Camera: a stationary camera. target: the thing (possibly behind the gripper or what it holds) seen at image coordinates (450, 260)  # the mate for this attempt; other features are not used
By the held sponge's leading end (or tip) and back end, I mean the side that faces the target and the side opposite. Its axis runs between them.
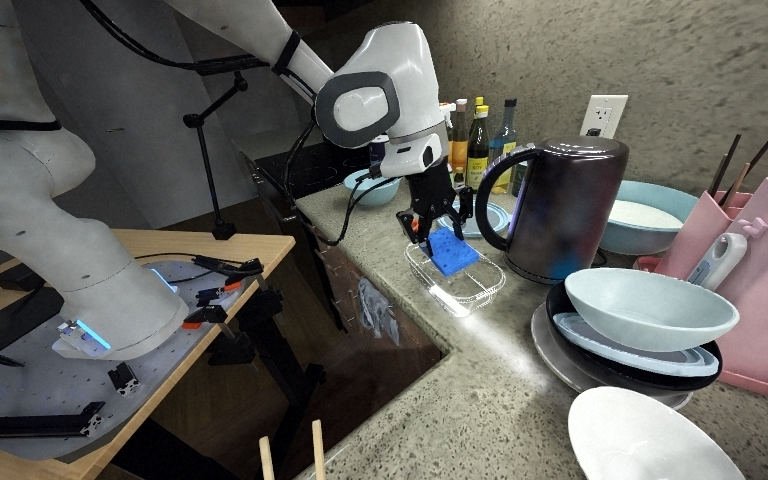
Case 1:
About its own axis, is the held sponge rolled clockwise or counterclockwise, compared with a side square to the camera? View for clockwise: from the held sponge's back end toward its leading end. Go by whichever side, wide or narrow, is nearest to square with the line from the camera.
counterclockwise
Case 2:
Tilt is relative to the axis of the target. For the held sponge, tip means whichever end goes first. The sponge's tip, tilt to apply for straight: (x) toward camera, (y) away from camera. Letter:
x
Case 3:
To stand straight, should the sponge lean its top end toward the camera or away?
away
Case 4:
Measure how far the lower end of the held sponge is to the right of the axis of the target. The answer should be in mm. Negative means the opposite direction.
-7.6
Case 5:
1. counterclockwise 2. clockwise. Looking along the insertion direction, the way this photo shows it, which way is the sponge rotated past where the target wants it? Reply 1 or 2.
2
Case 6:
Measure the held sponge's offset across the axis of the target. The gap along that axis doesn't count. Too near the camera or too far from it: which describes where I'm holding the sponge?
Too far from it.
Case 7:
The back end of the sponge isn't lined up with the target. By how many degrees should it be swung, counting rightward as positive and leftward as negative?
+11°
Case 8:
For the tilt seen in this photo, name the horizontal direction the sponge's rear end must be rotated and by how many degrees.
Right, 11°
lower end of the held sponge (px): [446, 252]
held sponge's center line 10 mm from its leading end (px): [445, 248]
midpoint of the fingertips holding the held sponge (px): [445, 250]
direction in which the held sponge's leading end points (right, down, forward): [0.30, 0.76, 0.58]
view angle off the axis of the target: 51 deg
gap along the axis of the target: 9.8 mm
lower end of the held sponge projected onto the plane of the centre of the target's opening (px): [446, 256]
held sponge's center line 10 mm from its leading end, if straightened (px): [446, 248]
